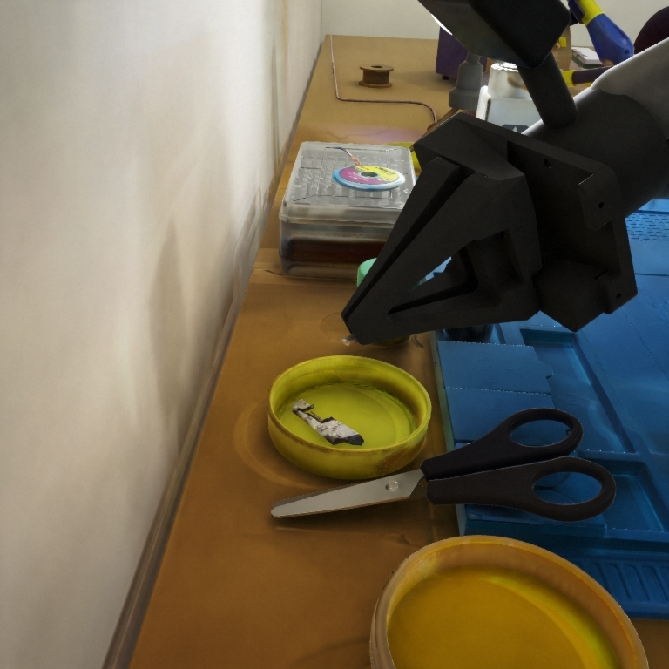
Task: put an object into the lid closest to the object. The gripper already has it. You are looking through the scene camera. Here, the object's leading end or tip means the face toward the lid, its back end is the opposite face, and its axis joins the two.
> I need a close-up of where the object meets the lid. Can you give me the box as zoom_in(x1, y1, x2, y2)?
zoom_in(200, 240, 520, 560)
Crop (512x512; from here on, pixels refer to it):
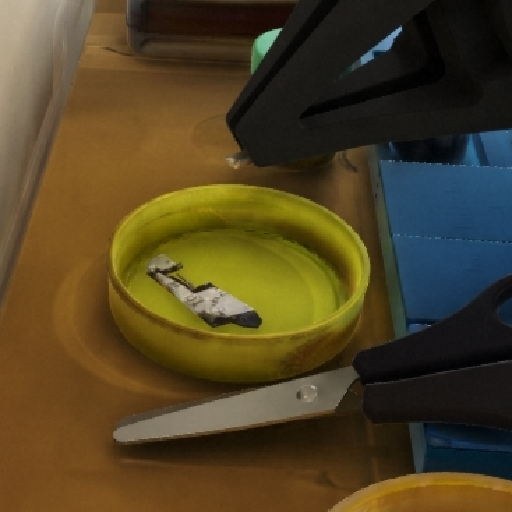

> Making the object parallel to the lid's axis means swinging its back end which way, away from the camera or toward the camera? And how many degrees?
toward, 0.8 degrees

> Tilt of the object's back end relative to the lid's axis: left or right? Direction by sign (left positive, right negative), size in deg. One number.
-0.3

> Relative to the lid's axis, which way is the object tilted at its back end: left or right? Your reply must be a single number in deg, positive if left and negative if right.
-0.3

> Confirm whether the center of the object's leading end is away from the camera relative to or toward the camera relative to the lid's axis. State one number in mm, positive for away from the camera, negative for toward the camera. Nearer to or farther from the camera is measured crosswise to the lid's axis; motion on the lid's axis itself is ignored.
-1

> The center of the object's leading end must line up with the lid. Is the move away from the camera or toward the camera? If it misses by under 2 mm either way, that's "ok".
ok
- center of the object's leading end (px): [241, 163]
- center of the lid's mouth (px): [238, 253]
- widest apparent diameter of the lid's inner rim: 249 px
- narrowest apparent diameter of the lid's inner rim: 145 px
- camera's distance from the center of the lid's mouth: 30.9 cm
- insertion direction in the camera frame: [-0.04, 0.86, 0.50]
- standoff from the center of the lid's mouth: 30 mm
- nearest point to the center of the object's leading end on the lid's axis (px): [243, 161]
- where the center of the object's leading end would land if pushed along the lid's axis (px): [235, 256]
